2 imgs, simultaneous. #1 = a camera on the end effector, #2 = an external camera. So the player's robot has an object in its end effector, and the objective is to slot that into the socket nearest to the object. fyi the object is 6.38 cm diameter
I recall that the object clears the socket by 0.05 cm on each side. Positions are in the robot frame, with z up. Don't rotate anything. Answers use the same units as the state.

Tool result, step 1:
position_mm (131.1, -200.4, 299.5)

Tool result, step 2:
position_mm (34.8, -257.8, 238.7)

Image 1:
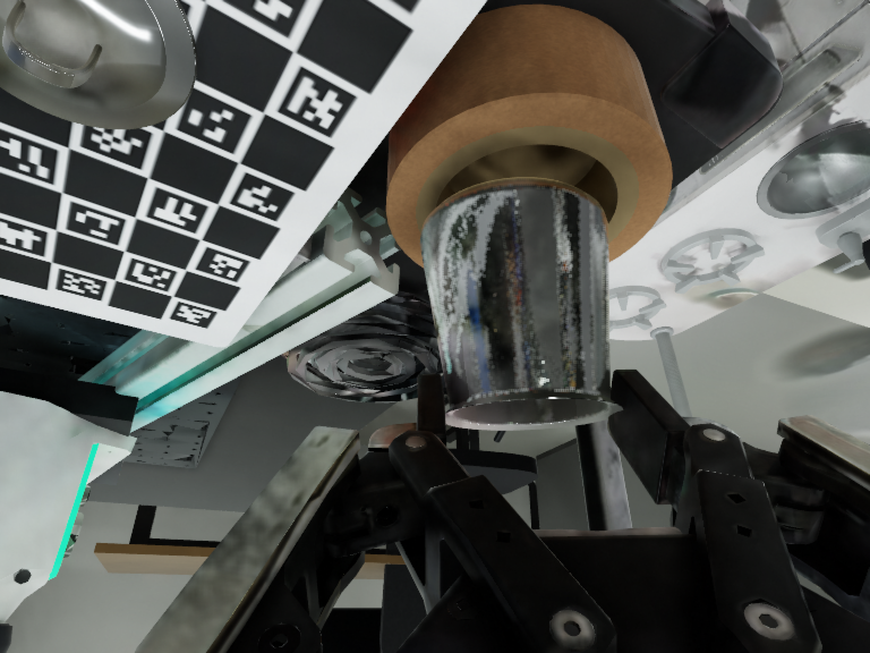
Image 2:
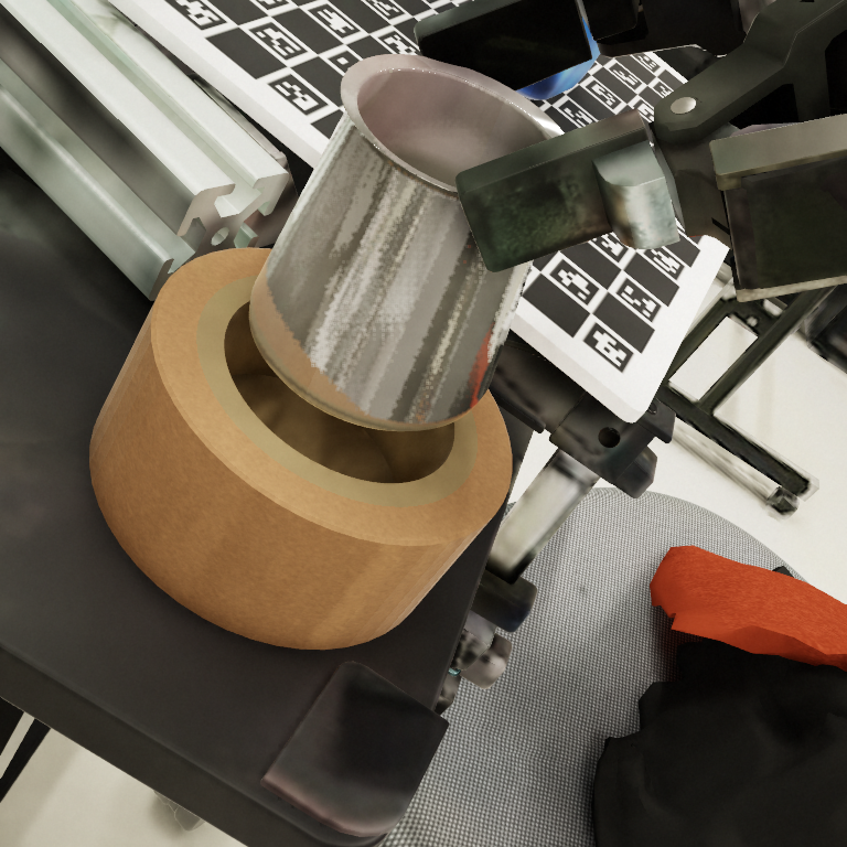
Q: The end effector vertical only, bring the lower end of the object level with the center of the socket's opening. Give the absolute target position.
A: (34.8, -257.8, 231.8)
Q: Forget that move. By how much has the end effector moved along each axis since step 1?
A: (-96.3, -57.4, -60.8)
